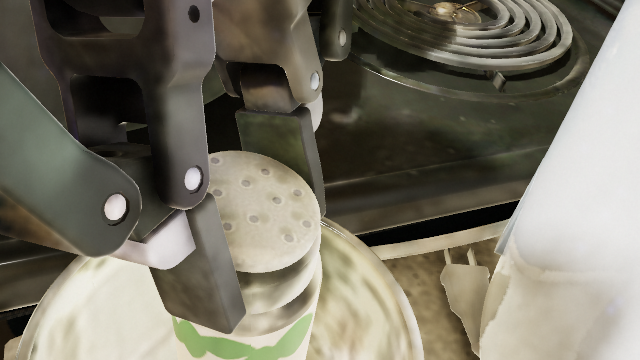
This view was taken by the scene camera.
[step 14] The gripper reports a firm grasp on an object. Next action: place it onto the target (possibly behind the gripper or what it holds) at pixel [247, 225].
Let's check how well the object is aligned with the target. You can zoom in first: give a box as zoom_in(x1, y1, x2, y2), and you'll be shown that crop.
zoom_in(100, 70, 390, 360)
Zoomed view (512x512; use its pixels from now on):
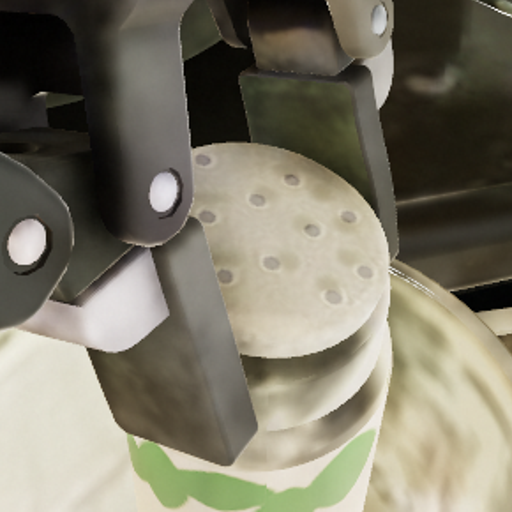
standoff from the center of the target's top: 4.9 mm
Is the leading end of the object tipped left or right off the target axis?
left
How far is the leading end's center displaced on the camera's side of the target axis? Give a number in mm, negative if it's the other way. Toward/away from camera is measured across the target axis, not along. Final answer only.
-0.3
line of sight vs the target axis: 40.9°
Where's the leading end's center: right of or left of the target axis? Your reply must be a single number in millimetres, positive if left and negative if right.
0.3
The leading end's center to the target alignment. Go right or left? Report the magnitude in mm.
0.3 mm right
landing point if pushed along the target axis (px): (258, 273)
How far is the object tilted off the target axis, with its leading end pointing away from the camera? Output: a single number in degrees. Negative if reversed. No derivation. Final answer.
1.5
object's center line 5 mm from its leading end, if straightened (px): (259, 229)
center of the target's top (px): (260, 275)
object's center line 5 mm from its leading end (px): (266, 230)
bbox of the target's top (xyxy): [125, 184, 390, 385]
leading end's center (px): (258, 252)
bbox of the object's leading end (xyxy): [125, 161, 380, 361]
